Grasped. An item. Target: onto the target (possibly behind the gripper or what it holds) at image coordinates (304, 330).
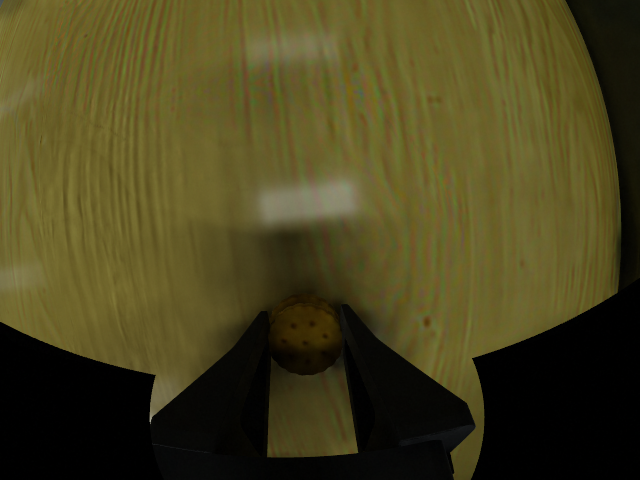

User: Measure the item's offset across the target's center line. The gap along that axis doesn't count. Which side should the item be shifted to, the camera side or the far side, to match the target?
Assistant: The camera side, 3 mm.

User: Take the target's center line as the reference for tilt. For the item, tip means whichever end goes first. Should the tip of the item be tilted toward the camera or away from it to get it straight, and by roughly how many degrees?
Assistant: Toward the camera, 4.3°

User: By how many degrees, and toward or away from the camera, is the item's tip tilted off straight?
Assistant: 4.3 degrees, away from the camera.

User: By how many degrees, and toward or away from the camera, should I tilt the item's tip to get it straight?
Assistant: 4.3 degrees, toward the camera.
